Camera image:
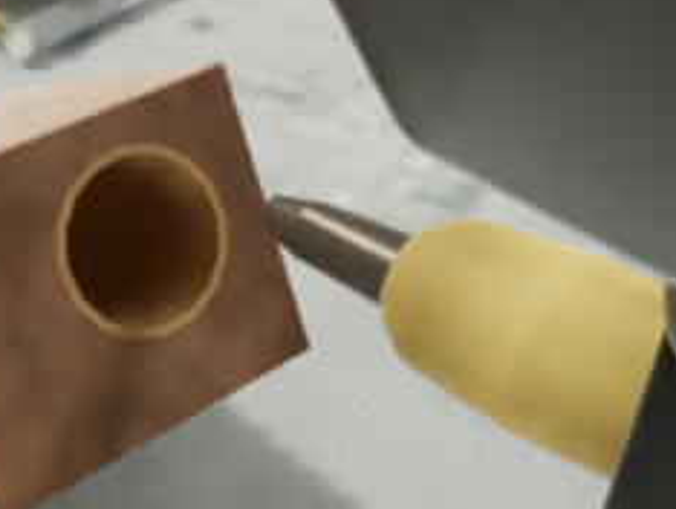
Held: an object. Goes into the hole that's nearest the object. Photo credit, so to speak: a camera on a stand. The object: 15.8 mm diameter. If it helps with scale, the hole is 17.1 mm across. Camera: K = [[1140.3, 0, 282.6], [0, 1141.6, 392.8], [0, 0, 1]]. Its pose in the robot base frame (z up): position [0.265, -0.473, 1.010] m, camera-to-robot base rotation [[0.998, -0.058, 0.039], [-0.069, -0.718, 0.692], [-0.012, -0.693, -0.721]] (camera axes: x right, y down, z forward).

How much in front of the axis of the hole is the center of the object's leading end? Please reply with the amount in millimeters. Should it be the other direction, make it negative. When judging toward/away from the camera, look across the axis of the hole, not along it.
-7.9

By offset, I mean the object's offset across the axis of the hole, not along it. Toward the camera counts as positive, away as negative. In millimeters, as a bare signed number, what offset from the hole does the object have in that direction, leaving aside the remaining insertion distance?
-7.9

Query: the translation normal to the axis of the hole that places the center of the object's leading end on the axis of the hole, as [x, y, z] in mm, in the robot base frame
[-7.1, -5.2, 0.3]

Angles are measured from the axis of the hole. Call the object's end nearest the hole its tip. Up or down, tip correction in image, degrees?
Down 16.6°

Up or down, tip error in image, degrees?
Up 16.6°

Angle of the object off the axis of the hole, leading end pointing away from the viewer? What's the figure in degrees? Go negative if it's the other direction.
-17.5

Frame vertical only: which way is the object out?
Toward the top

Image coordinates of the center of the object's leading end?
[271, 212]

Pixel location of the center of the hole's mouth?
[145, 242]

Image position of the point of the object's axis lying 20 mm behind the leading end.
[442, 292]

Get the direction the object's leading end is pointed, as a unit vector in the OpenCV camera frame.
[-0.74, -0.43, 0.52]

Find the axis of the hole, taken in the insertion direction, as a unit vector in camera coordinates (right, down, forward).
[-0.58, -0.16, 0.80]

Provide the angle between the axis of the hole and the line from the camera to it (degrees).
29.0

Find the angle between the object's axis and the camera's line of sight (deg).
54.0

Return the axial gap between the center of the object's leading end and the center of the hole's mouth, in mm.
9.6

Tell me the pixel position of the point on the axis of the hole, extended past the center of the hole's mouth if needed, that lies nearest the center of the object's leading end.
[197, 248]

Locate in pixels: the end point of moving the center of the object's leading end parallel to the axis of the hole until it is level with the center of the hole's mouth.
[216, 208]
